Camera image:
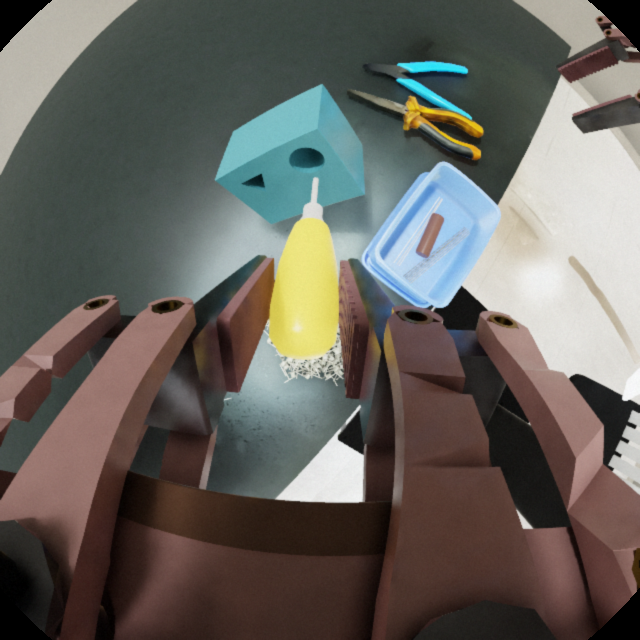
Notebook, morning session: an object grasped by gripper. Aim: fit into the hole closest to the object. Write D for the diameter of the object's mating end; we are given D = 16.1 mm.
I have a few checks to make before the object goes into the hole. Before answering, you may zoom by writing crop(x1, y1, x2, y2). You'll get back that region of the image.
crop(230, 130, 400, 300)
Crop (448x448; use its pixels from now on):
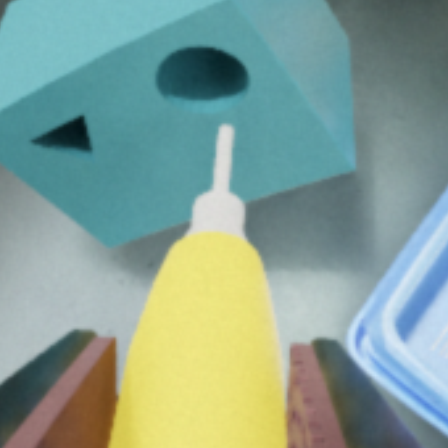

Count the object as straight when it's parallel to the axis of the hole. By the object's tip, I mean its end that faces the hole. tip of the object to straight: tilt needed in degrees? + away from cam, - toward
-9°

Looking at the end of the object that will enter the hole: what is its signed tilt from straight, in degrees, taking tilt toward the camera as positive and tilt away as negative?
-9°

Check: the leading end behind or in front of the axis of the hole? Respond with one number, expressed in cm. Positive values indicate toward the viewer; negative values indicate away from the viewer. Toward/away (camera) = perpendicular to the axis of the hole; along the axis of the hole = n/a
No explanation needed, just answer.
0.3

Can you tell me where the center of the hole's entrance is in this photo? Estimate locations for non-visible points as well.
(202, 81)

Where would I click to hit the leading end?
(226, 130)

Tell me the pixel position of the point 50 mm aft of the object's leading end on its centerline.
(209, 318)

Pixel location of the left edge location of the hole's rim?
(155, 77)

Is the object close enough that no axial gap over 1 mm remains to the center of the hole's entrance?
no

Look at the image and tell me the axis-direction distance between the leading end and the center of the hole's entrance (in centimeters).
1.8 cm

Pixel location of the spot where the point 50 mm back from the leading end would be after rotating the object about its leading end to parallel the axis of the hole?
(208, 343)

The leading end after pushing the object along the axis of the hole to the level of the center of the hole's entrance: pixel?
(231, 75)
